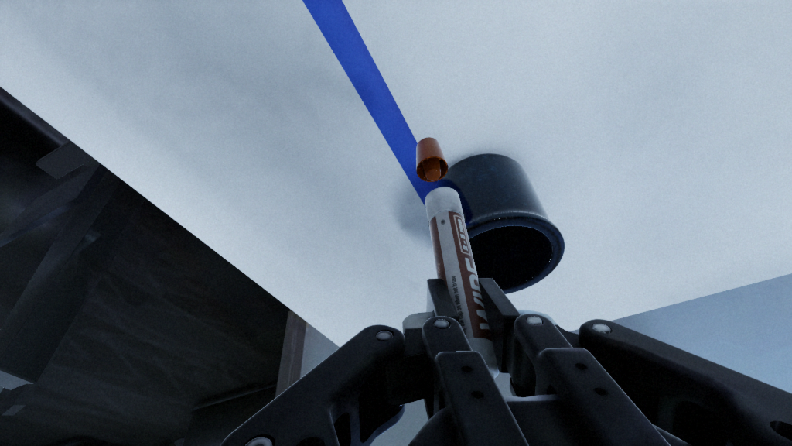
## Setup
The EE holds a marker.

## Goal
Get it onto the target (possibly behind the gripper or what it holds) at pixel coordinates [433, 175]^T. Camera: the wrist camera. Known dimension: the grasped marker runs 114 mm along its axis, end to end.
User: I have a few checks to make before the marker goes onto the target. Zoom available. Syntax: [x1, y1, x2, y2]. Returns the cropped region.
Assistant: [390, 140, 500, 250]
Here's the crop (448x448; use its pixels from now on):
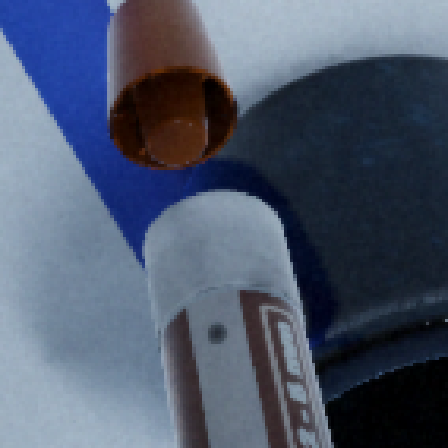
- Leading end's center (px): [212, 241]
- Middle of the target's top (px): [177, 144]
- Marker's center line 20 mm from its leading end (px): [235, 358]
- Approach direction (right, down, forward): [-0.05, -0.71, 0.70]
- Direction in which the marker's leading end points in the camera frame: [-0.06, -0.74, 0.67]
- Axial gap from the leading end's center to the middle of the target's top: 25.4 mm
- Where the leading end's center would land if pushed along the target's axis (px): [188, 119]
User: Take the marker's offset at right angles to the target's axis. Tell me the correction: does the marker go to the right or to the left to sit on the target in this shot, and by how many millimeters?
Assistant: To the left, 2.1 millimeters
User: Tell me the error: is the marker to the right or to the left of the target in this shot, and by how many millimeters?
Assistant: To the right, 2.1 millimeters
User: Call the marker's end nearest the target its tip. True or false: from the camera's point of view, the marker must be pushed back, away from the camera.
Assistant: True
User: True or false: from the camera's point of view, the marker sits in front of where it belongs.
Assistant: True
